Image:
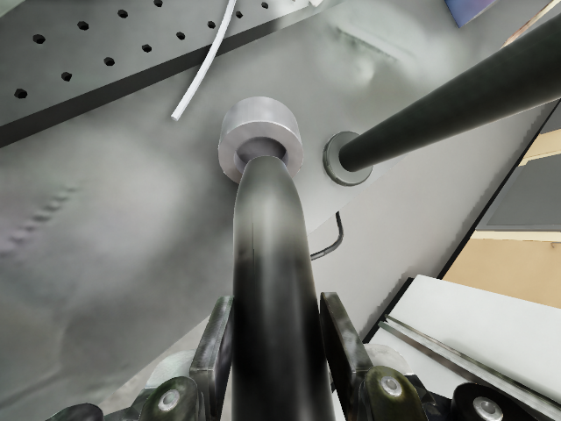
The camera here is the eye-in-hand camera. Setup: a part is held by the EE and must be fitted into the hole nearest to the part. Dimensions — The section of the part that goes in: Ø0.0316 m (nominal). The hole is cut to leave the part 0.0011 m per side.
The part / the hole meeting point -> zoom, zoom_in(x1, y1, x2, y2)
zoom_in(100, 60, 390, 350)
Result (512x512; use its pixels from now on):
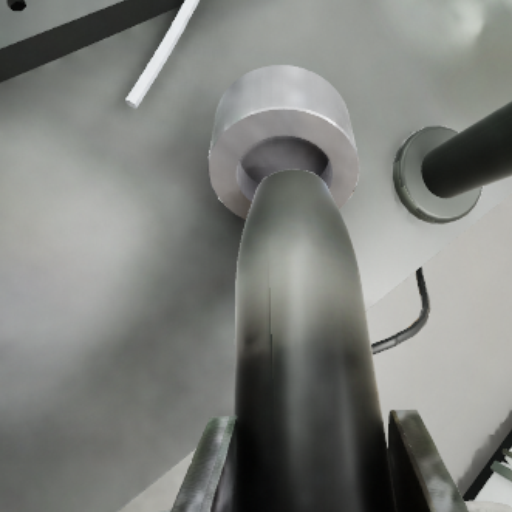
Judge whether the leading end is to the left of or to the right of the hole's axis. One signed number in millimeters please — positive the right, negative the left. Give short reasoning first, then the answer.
Leading end at (291, 190), hole at (285, 178)
Gap along the axis ≈ 2.7 mm
Pushed straight in, it lands at (291, 185)
Its miss has a component of 6.1 px to the right
Scale that way ≈ 2.81 px/mm
Offset = 6.1 / 2.81 = 2.2 mm
Answer: 2.2
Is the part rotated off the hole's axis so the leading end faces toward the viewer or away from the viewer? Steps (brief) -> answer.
If it were straight, the part would be seen about 41° from end-on
It's seen about 52° from end-on
Its rear end leans 52 - 41 = 11° away from the viewer, so its leading end points toward the viewer
Answer: toward
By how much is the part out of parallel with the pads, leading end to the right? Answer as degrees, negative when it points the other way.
-3
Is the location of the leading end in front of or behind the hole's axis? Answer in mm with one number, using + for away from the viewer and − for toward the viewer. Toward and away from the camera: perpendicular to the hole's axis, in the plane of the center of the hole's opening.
3.3
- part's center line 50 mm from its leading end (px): (301, 325)
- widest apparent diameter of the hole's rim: 97 px
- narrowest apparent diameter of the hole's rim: 76 px
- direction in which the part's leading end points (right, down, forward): [-0.09, -0.89, 0.44]
